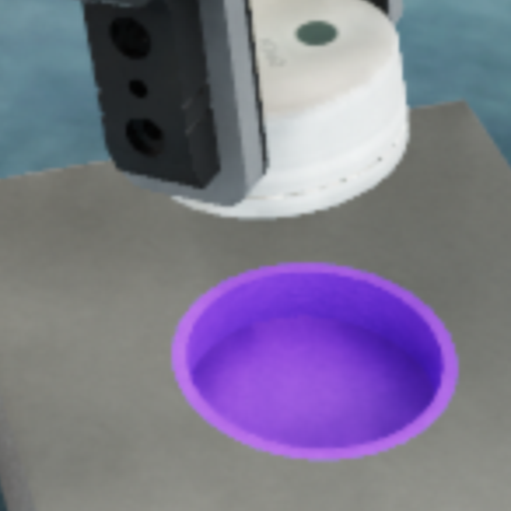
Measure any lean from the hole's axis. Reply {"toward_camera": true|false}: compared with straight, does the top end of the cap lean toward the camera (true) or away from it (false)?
{"toward_camera": false}

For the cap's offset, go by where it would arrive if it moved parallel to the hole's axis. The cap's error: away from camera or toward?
Away from the camera.

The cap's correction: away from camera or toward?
Toward the camera.

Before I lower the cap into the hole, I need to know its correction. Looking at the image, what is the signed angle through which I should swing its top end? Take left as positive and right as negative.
-8°

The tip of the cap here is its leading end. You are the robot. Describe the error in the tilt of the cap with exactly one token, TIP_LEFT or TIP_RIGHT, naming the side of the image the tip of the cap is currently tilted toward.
TIP_RIGHT

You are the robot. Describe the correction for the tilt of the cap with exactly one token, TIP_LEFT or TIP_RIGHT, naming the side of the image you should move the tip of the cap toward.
TIP_LEFT

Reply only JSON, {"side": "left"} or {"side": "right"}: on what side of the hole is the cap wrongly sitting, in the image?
{"side": "left"}

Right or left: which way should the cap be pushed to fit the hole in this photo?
It should be pushed to the right.

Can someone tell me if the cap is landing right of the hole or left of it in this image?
It's landing left of it.
